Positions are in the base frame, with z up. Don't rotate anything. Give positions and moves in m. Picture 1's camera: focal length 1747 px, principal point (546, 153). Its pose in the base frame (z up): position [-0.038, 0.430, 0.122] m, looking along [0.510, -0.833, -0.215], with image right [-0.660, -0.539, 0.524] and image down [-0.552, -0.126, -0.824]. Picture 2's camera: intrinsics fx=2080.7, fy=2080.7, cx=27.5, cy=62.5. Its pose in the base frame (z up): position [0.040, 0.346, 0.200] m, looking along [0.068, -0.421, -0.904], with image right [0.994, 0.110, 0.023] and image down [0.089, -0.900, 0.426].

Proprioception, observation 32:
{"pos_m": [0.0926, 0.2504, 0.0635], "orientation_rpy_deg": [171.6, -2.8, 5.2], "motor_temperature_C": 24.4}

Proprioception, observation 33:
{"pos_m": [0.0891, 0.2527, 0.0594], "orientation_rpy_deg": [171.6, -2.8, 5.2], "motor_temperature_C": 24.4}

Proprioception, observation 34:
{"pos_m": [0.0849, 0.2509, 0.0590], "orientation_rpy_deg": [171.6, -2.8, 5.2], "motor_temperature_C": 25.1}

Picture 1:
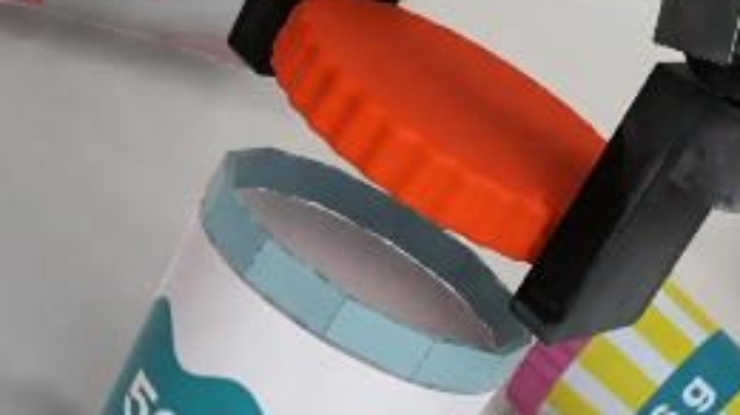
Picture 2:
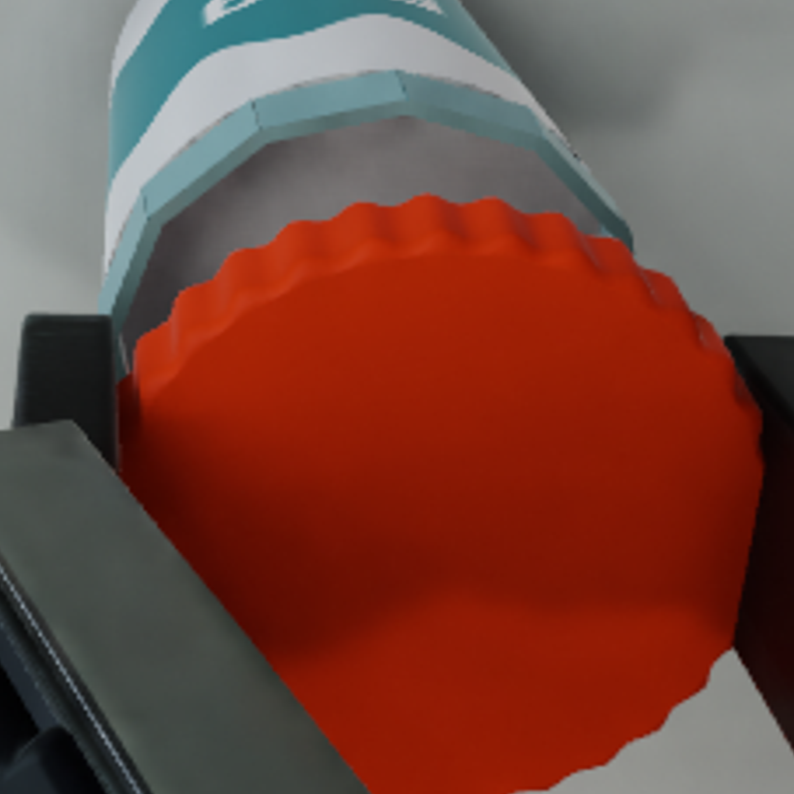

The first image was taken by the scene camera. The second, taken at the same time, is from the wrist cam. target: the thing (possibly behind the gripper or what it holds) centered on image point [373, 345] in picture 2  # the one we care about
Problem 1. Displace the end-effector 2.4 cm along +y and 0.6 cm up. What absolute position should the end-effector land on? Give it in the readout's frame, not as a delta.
[0.0849, 0.2749, 0.0650]
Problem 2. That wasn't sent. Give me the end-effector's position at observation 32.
[0.0926, 0.2504, 0.0635]
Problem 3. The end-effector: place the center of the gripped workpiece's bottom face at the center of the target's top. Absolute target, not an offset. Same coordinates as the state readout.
[0.0832, 0.2548, 0.0449]
